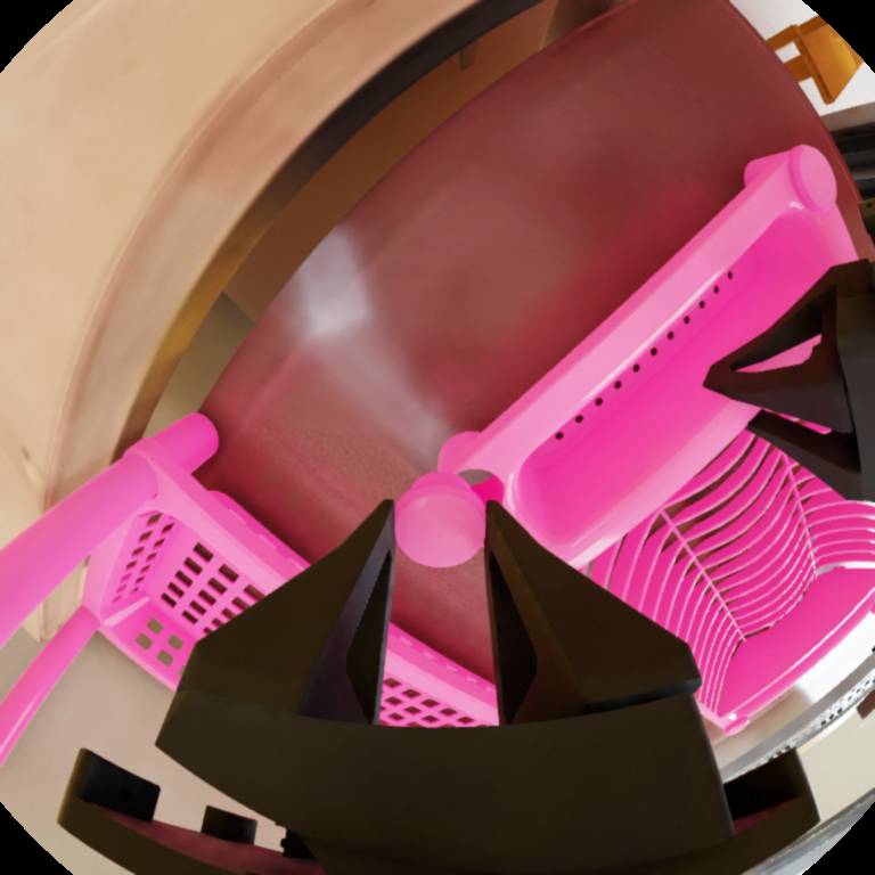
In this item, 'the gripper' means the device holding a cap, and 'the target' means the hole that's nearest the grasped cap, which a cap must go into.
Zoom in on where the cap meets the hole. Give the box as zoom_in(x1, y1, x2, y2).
zoom_in(340, 440, 570, 670)
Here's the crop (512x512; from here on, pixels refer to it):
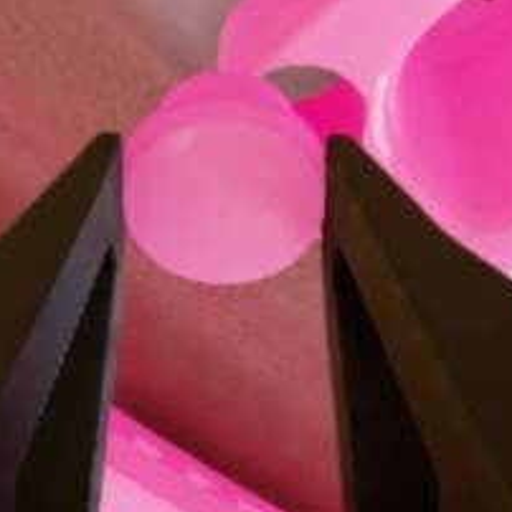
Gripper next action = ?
Move the cap 11.7 mm right and 3.9 mm to the far side. Then slide it straight in.
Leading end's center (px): (225, 133)
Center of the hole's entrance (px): (299, 130)
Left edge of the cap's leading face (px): (154, 135)
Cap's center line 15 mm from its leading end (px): (224, 187)
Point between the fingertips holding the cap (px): (224, 168)
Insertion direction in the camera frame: [0.03, -0.37, 0.93]
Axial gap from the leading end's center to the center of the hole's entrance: 6.9 mm
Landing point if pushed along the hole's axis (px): (226, 111)
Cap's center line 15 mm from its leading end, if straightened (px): (223, 188)
